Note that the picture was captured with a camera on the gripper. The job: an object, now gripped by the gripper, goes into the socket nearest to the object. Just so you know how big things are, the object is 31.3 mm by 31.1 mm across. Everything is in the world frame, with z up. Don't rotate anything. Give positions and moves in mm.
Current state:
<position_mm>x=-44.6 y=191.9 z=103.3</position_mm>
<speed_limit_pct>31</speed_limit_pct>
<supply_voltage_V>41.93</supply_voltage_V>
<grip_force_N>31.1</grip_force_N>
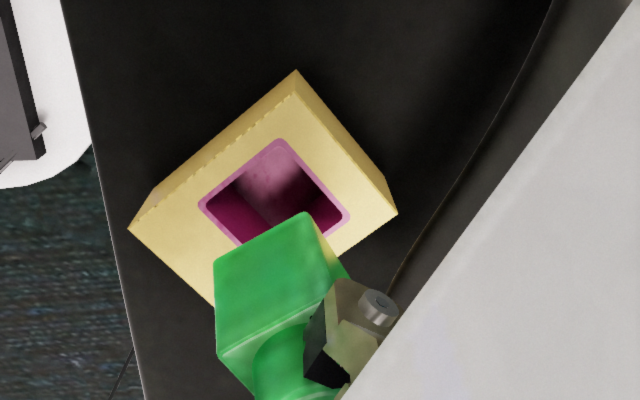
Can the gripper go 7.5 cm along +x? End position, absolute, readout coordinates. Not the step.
x=30.4 y=191.9 z=103.3
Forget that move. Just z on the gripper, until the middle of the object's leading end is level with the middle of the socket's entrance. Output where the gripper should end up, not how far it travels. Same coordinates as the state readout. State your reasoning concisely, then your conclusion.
Now at x=-44.6 y=191.9 z=103.3
Move by x=0.0 y=0.0 z=-30.8
x: -44.6 + 0.0 = -44.6
y: 191.9 + 0.0 = 191.9
z: 103.3 - 30.8 = 72.5
Answer: x=-44.6 y=191.9 z=72.5
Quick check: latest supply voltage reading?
41.93 V
